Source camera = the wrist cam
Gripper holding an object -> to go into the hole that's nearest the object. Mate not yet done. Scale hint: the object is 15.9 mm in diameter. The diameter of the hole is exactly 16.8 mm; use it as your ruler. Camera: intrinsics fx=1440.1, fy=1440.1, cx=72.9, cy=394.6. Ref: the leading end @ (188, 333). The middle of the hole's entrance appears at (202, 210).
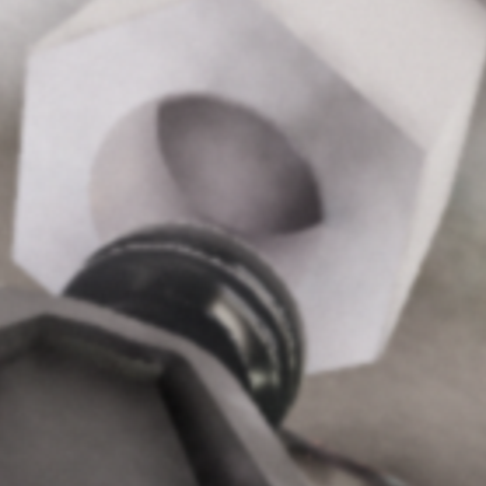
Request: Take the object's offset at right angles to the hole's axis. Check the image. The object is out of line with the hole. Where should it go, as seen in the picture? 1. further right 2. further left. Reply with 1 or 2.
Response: 2
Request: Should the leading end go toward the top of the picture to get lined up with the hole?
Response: Yes
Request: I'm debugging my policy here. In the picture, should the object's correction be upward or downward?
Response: Upward
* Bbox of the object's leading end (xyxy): [72, 218, 311, 440]
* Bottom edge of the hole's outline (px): (197, 317)
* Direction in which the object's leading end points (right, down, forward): [0.38, -0.50, 0.78]
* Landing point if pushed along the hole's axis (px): (237, 259)
